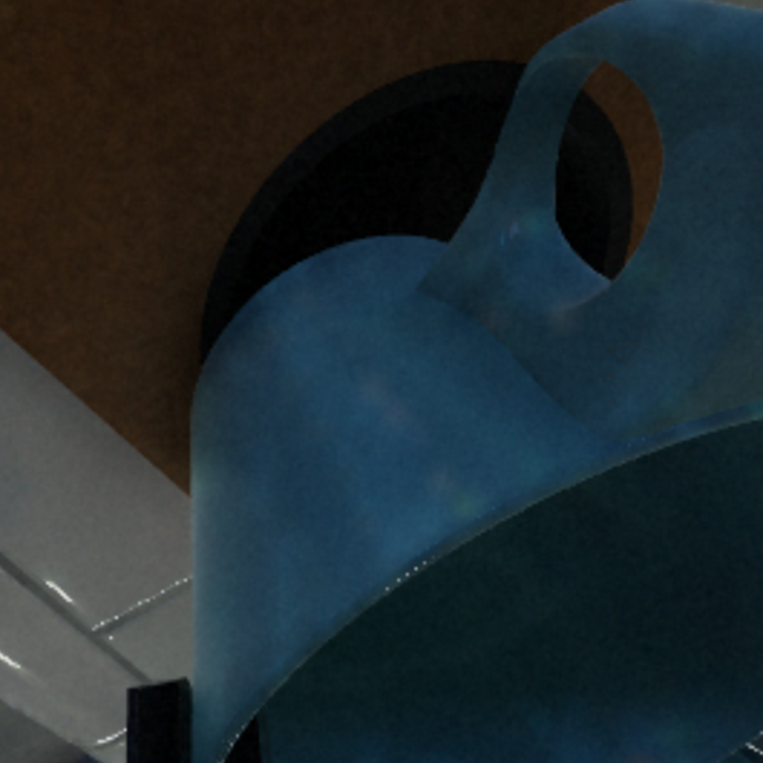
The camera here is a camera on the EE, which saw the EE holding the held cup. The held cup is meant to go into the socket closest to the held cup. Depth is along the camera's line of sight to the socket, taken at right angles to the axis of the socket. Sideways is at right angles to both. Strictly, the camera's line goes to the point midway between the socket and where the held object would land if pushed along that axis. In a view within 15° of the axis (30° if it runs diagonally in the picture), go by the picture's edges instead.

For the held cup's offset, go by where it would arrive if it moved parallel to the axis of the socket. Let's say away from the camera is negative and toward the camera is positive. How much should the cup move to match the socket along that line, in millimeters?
+1.4 mm

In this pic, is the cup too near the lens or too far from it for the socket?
Too far
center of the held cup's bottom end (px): (345, 392)
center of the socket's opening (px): (418, 321)
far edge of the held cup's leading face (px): (414, 469)
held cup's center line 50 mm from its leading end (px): (480, 588)
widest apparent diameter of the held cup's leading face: 336 px
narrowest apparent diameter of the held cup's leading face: 241 px
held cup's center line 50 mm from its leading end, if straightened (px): (478, 586)
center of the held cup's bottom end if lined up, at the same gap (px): (421, 324)
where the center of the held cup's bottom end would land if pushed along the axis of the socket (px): (343, 388)
